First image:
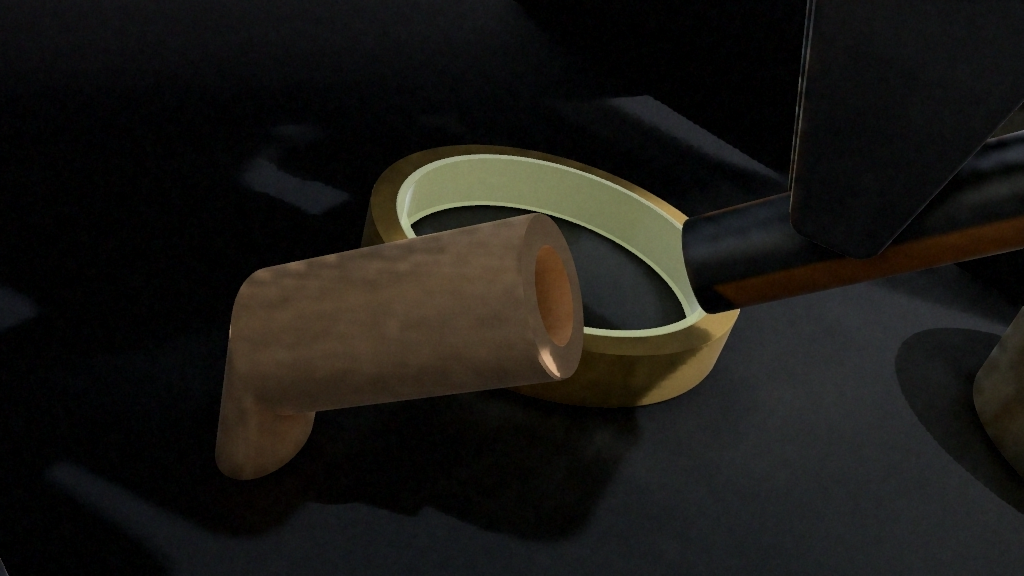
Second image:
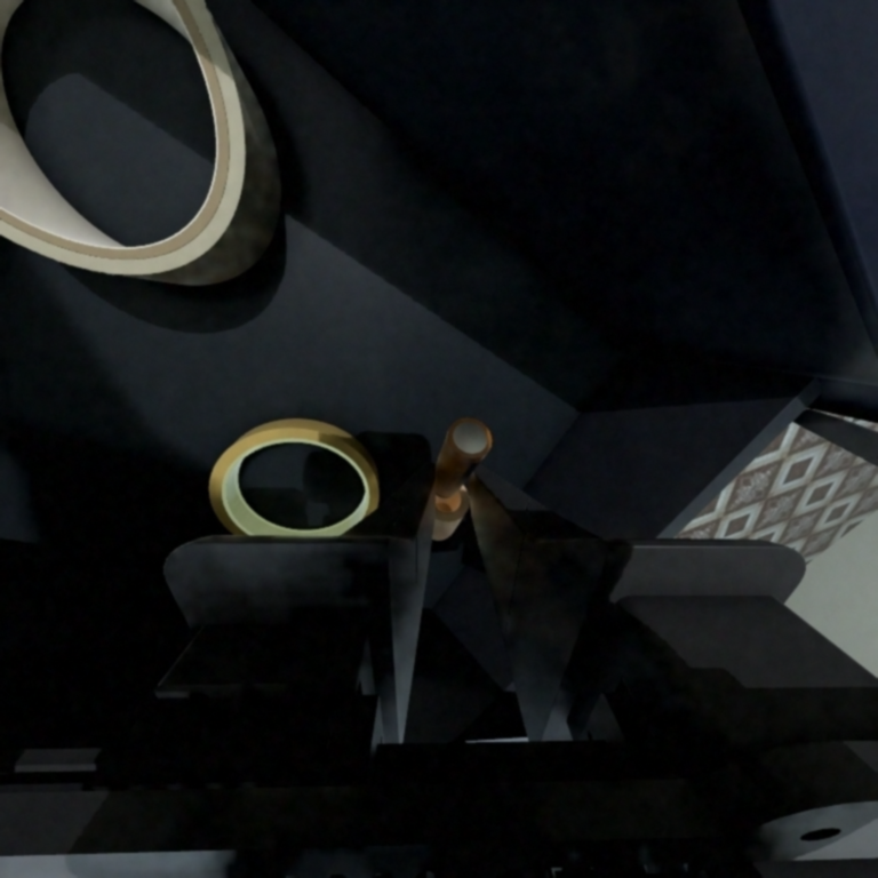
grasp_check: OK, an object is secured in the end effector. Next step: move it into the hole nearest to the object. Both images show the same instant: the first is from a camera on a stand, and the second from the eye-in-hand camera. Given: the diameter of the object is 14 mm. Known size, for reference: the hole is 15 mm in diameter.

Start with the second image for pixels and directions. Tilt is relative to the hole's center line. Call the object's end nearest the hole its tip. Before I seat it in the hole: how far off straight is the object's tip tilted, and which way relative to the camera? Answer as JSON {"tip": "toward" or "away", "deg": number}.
{"tip": "away", "deg": 3}
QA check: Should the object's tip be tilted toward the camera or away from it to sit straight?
The tip should be tilted 3° toward the camera.
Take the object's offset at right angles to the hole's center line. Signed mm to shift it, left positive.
-3.7 mm
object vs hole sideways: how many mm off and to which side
3.7 mm, left
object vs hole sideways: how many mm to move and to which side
3.7 mm, right
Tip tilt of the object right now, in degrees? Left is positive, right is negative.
+4°
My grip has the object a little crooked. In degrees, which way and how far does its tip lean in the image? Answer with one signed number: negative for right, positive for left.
4°
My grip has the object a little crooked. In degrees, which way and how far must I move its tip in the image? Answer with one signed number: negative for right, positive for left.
-4°
